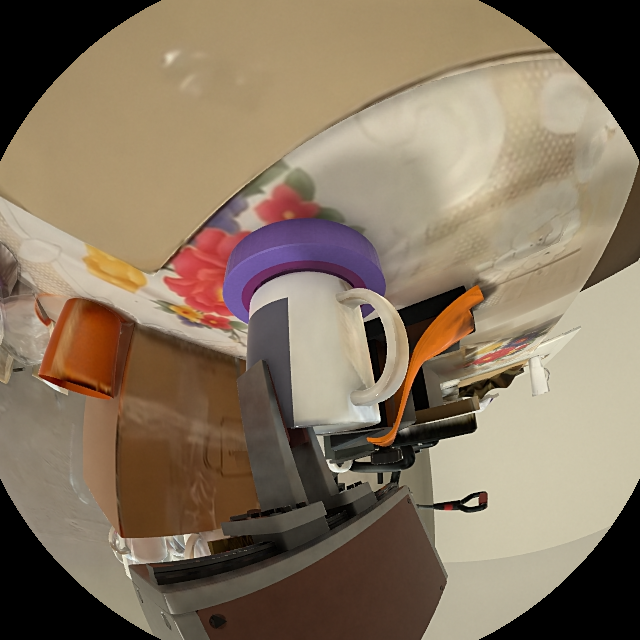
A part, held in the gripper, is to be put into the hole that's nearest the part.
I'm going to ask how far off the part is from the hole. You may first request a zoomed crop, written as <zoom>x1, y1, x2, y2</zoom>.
<zoom>190, 220, 450, 480</zoom>
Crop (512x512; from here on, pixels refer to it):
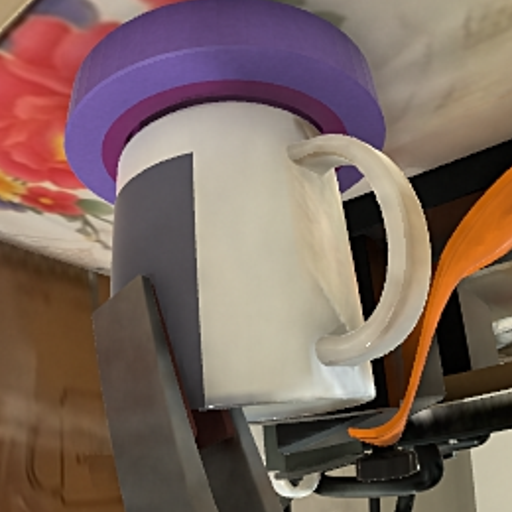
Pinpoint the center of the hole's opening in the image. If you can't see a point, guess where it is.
(225,161)
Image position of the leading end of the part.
(224,163)
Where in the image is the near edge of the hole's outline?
(223,95)
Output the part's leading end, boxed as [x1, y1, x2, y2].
[126, 98, 321, 209]
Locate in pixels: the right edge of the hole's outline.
(328,157)
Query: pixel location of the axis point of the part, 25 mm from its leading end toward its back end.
(228,221)
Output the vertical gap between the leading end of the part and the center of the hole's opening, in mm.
3.1 mm
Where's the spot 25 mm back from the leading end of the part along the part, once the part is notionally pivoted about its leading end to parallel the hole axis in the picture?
(227,222)
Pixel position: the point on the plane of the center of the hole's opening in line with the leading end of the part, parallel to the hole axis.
(224,156)
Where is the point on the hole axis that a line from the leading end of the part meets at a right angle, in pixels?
(226,168)
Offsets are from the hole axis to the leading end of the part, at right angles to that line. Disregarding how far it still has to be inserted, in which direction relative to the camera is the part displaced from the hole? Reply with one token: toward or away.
toward
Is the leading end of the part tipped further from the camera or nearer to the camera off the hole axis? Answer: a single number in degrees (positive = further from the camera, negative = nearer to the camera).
2.2
